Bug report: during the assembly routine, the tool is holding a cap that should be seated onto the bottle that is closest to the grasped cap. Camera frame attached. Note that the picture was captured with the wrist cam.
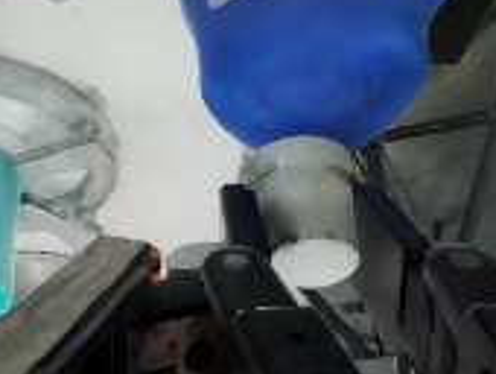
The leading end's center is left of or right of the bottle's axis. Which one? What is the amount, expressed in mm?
7 mm left
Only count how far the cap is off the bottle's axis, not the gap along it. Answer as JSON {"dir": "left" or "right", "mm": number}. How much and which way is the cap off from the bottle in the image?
{"dir": "left", "mm": 7}
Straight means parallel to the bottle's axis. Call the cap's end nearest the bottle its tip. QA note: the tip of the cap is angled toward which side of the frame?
Left
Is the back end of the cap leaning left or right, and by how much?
Right, 3°
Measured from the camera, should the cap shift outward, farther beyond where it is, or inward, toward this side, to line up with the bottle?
Inward
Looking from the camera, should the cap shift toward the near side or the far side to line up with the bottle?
Near side
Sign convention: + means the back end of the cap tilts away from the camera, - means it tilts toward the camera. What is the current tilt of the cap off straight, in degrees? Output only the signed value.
-4
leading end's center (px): (297, 172)
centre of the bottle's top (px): (327, 140)
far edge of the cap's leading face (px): (302, 204)
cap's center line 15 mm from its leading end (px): (306, 225)
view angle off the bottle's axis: 53 degrees
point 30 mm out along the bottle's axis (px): (343, 259)
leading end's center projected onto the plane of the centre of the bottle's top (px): (296, 157)
